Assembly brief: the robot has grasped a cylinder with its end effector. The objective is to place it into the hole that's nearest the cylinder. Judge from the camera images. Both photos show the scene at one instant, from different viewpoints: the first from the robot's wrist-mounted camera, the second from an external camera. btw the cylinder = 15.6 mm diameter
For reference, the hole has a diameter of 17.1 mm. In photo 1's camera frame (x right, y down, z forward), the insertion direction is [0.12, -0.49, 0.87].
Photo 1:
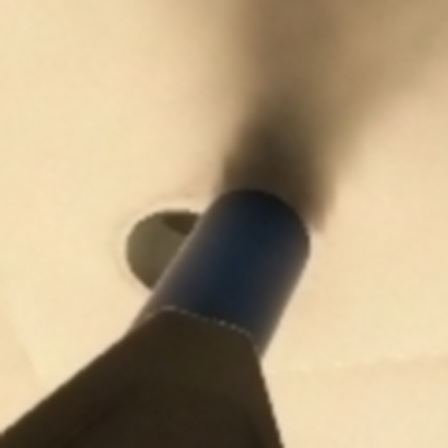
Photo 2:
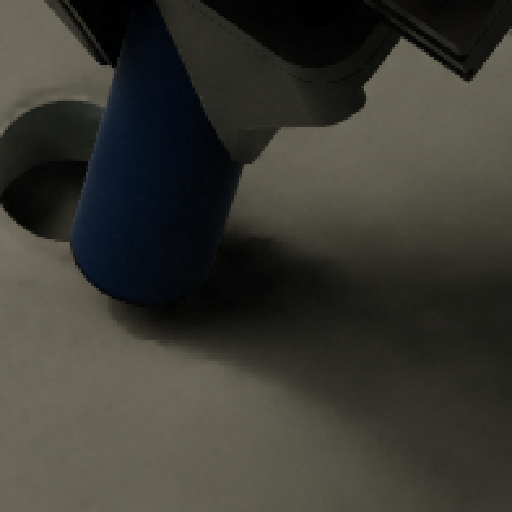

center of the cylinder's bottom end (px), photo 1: (256, 237)
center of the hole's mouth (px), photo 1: (184, 258)
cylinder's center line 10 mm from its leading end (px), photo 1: (232, 279)
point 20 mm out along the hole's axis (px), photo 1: (152, 364)
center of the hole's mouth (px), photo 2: (71, 170)
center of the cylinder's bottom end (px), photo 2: (141, 249)
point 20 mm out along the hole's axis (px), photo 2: (75, 81)
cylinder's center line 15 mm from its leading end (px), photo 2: (165, 167)
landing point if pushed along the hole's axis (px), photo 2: (140, 263)
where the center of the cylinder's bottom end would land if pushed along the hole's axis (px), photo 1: (259, 221)
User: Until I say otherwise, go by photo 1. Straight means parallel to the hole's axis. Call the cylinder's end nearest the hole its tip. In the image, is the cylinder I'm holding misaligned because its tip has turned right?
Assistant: Yes
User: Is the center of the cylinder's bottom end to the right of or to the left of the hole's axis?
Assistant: right
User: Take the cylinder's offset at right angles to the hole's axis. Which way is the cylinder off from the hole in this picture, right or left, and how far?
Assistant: Right, 8.9 mm
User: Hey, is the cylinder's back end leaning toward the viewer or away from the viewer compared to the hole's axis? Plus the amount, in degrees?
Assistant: 5° toward
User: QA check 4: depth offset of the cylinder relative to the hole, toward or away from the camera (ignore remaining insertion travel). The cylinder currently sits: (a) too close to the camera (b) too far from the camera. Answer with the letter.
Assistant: a
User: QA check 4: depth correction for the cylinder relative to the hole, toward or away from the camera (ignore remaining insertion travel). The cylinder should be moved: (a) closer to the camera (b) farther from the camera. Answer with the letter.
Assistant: b
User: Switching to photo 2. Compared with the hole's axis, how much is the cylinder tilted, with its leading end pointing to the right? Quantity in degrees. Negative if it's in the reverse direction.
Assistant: -7
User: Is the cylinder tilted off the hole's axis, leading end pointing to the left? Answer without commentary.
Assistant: yes
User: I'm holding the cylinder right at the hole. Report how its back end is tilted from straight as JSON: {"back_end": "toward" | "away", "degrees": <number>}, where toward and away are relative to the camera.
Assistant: {"back_end": "away", "degrees": 9}
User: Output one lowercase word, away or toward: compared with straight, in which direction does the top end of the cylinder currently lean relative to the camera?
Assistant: away
